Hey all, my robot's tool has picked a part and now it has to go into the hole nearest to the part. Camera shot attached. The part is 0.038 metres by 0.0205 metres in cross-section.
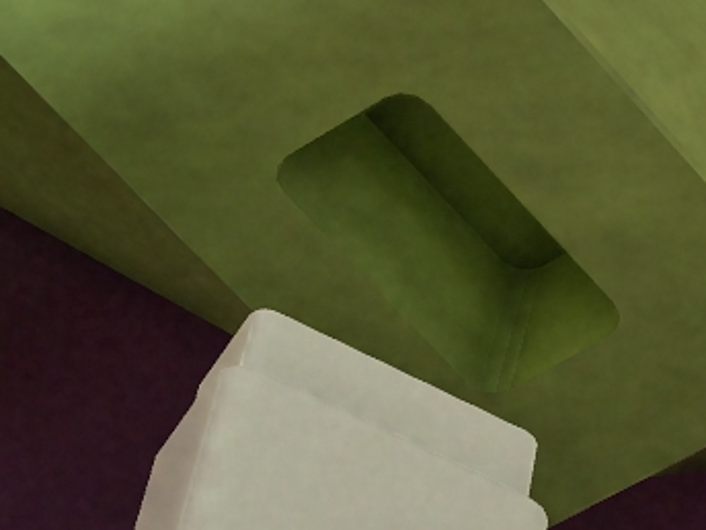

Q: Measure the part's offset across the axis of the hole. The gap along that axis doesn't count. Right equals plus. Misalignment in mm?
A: -3.0 mm

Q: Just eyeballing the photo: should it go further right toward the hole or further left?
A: It should go further right.

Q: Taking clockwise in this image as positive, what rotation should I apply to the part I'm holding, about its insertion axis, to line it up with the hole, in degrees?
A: +21.3°

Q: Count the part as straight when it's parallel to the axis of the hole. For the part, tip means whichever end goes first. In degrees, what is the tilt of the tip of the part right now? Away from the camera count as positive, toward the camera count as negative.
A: -2.8°

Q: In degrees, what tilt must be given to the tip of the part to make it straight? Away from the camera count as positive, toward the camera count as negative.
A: +2.8°

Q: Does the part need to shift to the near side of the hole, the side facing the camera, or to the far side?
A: far

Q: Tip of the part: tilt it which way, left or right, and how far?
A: 3.4° to the right
